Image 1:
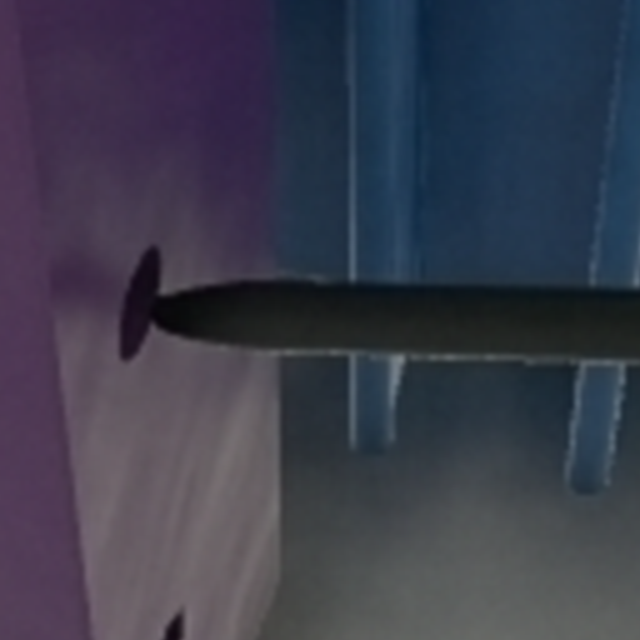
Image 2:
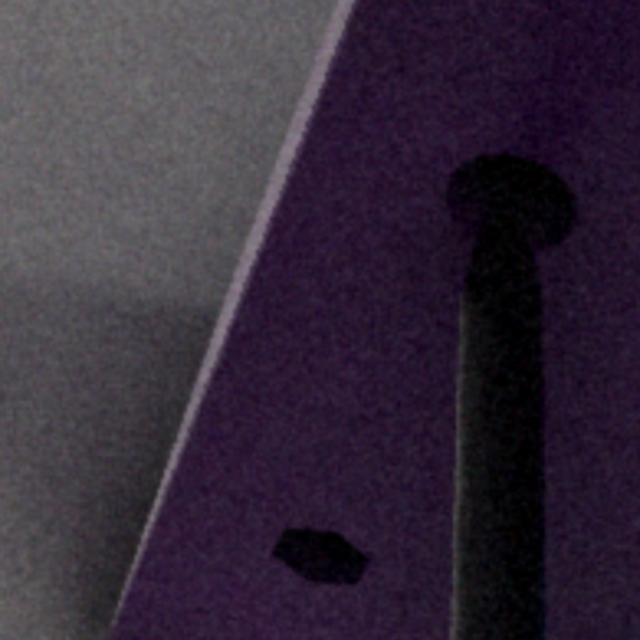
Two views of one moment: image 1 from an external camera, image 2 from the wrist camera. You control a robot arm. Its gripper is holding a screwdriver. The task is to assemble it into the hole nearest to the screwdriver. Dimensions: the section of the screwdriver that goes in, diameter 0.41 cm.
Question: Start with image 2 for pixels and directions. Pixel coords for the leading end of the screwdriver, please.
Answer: (502, 216)
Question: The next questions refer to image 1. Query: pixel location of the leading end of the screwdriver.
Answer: (151, 313)
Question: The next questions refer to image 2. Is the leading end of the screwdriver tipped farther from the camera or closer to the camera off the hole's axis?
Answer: farther
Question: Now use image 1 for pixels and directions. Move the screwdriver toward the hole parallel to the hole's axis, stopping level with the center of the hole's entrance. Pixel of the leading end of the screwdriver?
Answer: (139, 310)
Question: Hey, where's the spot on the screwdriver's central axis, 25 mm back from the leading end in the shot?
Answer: (591, 324)
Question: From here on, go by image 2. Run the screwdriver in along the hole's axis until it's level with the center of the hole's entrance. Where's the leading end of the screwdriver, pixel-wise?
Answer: (505, 206)
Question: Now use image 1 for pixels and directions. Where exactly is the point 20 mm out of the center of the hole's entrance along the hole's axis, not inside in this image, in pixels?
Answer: (477, 389)
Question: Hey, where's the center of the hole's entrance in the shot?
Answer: (140, 304)
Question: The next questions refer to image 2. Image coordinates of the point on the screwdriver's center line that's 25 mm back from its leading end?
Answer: (499, 592)
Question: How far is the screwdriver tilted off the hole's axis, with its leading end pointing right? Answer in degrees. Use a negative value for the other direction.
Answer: -10
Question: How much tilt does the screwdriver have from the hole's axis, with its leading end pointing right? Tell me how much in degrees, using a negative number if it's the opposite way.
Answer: -10
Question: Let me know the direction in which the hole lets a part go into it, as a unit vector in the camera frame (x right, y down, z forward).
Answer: [0.23, -0.84, 0.49]
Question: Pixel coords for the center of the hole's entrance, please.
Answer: (511, 204)
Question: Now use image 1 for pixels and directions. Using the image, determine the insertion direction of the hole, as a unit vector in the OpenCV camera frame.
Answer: [-0.91, -0.26, 0.31]
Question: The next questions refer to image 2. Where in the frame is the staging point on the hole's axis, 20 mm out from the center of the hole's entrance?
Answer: (427, 513)
